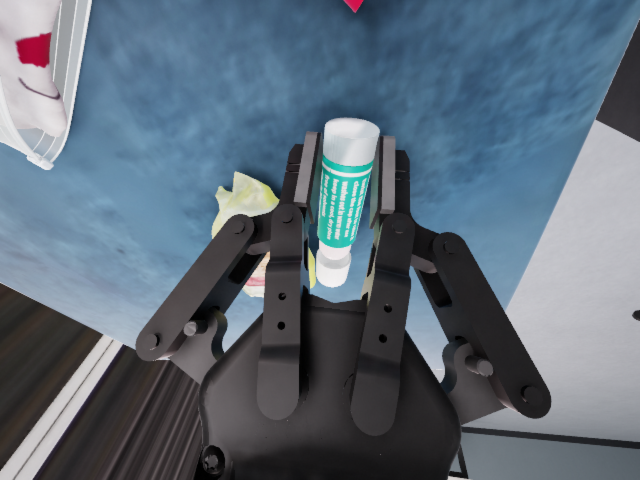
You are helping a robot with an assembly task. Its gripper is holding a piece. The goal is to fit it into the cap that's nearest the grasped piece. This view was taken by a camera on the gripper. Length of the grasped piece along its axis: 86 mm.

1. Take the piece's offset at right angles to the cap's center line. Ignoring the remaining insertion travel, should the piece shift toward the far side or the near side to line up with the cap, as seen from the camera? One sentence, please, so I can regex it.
It should shift toward the far side.

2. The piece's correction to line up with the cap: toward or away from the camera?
Away

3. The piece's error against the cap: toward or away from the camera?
Toward
